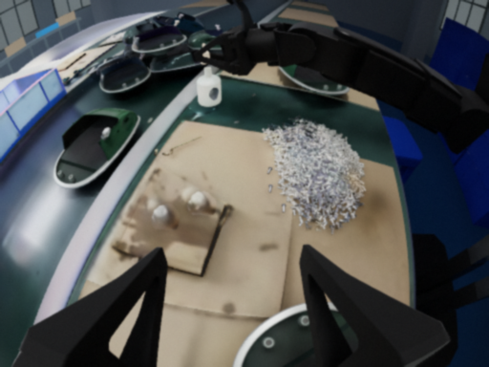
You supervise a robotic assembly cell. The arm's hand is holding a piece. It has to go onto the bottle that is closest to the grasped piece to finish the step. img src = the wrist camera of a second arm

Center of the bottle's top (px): (207, 68)
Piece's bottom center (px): (205, 62)
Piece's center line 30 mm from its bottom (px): (203, 47)
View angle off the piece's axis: 70°
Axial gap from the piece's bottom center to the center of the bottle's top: 11.7 mm
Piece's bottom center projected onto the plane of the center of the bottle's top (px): (206, 68)
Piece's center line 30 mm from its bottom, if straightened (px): (204, 47)
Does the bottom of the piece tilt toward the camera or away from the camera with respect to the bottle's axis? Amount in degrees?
Hard to tell from this view: somewhere between 22° toward and 6° away. A closer look or another angle would help.
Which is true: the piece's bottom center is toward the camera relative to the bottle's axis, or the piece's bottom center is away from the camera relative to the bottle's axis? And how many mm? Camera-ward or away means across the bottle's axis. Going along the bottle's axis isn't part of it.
Can't tell exactly from this view: somewhere between 15.0 mm toward and 6.0 mm away. A closer look or another angle would help.
